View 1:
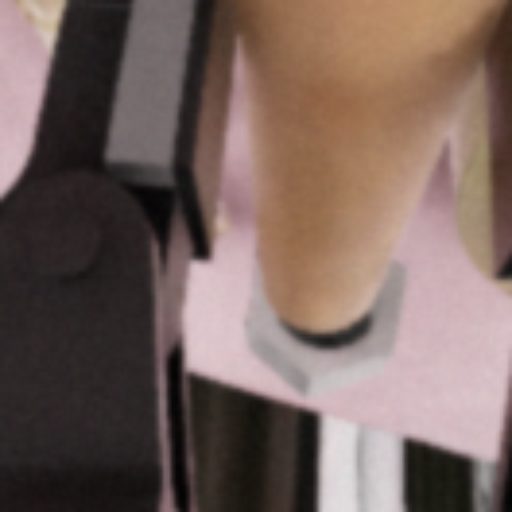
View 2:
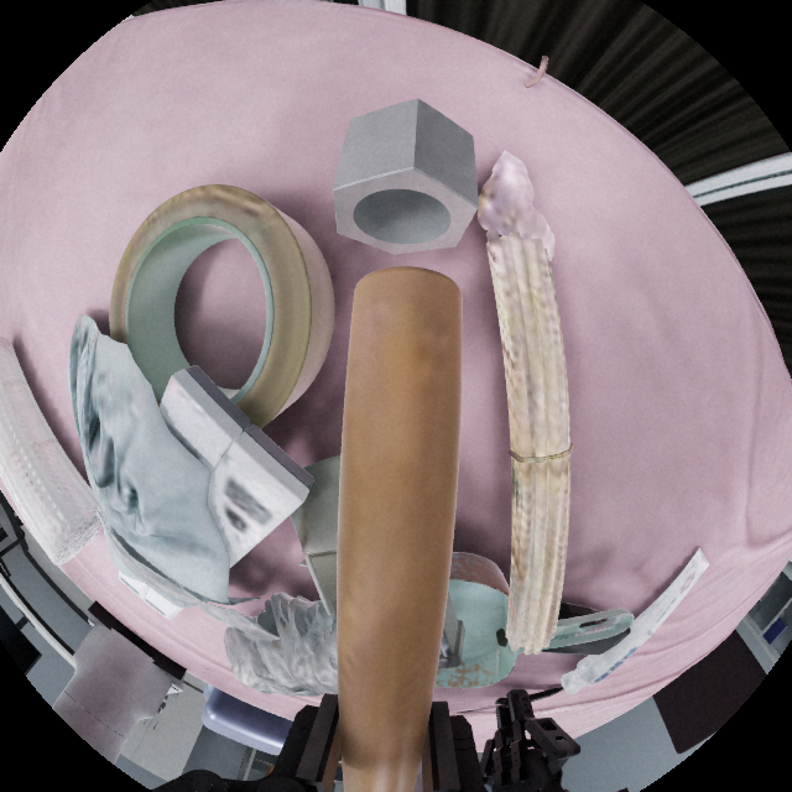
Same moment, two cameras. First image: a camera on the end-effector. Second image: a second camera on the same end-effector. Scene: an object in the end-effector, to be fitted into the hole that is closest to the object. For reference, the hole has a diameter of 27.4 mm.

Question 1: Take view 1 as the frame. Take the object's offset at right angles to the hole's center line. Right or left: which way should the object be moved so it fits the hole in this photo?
right

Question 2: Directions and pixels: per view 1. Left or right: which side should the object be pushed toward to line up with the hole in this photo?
right

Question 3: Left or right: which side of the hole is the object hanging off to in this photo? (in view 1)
left

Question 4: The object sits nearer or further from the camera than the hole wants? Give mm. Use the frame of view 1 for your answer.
Nearer, 2 mm.

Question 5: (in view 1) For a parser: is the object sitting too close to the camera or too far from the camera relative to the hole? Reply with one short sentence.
It is too close to the camera.

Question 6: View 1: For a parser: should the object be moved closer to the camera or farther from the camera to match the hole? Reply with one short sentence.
It should be moved farther from the camera.

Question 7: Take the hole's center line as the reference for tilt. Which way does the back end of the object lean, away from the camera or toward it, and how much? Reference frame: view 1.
Toward the camera, 3 degrees.

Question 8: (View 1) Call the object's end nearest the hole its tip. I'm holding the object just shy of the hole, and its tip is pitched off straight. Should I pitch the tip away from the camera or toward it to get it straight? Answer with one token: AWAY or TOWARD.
TOWARD

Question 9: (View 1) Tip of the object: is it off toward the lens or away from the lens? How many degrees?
Away from the lens, 3°
